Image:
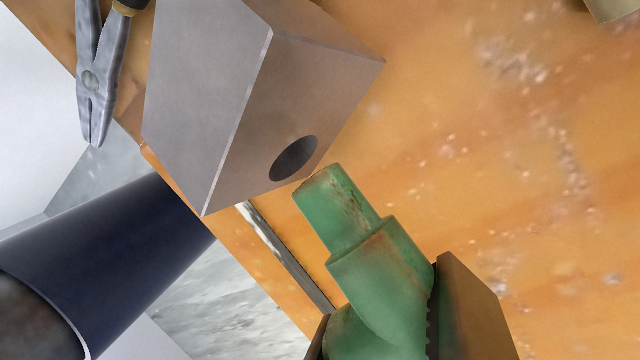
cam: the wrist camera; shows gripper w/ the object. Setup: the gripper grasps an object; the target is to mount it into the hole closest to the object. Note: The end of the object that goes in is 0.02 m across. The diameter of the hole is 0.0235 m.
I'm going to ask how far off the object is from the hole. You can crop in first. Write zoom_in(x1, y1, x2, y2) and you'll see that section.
zoom_in(170, 10, 520, 360)
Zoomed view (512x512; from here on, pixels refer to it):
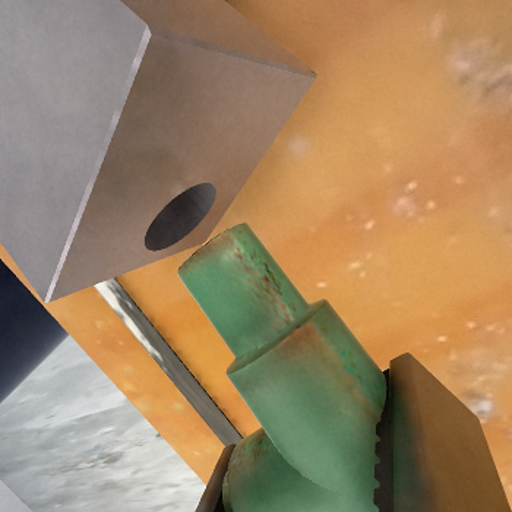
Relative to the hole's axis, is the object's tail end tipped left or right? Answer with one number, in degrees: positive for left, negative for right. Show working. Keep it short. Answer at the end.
Leading end at (211, 247)
50 mm back along its center line: (351, 436)
If it were straight, that would be at (379, 427)
The difference has a component of 27.7 px left
At about 4.94 px/mm, that's 27.7 / 4.94 = 5.6 mm
Its tail end leans asin(5.6 / 50) = 6° that way, so its leading end points right
Answer: +6
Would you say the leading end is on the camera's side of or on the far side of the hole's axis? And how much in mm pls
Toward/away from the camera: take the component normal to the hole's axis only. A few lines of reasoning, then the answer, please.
Leading end at (211, 247), hole at (181, 218)
Gap along the axis ≈ 13.2 mm
Pushed straight in, it lands at (175, 209)
Its miss has a component of 10.6 px towards the camera
Scale that way ≈ 1.62 px/mm
Offset = 10.6 / 1.62 = 6.5 mm
Answer: Camera's side, 6.5 mm
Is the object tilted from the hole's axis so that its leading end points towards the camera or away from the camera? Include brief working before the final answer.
If it were straight, the object would be seen about 73° from end-on
It's seen about 80° from end-on
Its tail end leans 80 - 73 = 7° away from the camera, so its leading end points towards the camera
Answer: Towards
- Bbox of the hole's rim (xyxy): [144, 182, 216, 250]
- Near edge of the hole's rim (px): (167, 203)
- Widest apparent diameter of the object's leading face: 86 px
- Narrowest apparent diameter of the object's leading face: 15 px
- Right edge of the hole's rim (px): (215, 187)
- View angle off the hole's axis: 67°
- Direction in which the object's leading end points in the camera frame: [-0.59, -0.79, 0.16]
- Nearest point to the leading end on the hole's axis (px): (215, 254)
